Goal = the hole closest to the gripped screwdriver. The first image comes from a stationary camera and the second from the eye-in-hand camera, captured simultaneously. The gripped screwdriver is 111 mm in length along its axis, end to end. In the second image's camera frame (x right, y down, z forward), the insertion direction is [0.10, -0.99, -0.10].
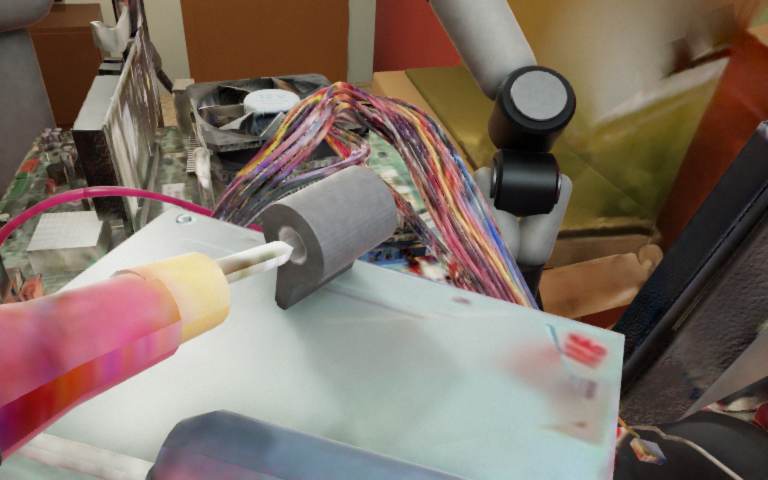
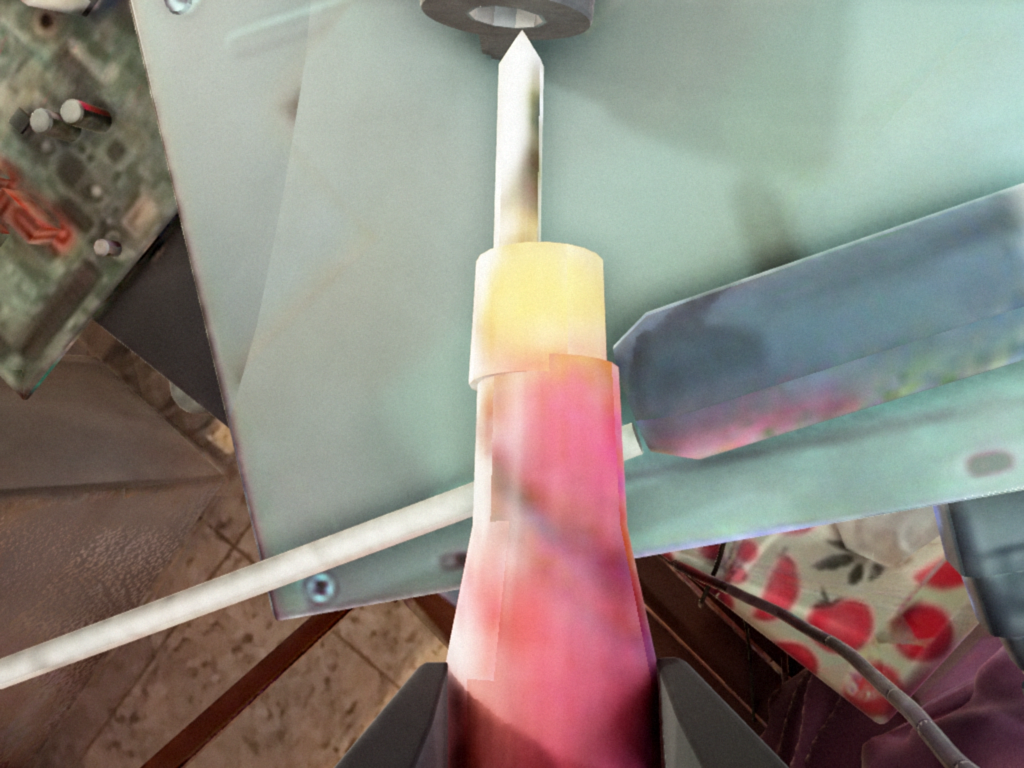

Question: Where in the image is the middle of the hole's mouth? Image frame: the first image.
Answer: x=292, y=245

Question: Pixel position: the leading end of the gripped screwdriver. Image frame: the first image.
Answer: x=293, y=247

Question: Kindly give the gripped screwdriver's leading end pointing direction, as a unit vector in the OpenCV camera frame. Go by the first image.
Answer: [0.49, -0.21, 0.84]

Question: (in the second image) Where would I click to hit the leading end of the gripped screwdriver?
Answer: x=522, y=29

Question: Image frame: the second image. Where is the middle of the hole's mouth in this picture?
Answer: x=505, y=17

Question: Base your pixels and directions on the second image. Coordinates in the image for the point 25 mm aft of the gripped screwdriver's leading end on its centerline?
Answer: x=518, y=215

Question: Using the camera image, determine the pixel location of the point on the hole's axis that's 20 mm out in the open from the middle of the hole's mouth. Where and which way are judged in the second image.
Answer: x=491, y=174

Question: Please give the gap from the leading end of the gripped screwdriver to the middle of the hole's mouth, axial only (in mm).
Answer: 2

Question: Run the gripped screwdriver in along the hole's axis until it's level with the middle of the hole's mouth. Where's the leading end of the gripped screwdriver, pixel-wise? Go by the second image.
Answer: x=523, y=14

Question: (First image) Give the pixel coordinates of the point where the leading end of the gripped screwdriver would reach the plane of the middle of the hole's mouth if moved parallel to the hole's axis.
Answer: x=299, y=244

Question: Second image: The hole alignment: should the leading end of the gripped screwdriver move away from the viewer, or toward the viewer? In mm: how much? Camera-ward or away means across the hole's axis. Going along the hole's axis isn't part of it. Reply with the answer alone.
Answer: 2 mm away

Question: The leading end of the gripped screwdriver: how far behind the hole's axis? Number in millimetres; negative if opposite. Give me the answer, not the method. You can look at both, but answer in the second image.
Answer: -2

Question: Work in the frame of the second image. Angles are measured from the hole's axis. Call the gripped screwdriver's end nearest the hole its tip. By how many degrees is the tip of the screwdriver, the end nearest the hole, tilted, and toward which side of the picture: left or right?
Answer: 3.7° to the left

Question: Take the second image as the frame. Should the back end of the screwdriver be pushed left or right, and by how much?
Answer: Left, 3.7°

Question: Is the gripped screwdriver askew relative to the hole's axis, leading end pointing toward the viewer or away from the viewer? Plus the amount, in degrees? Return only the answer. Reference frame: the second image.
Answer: 18.3 degrees away

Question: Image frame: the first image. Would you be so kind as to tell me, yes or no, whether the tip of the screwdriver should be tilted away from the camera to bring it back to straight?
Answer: No
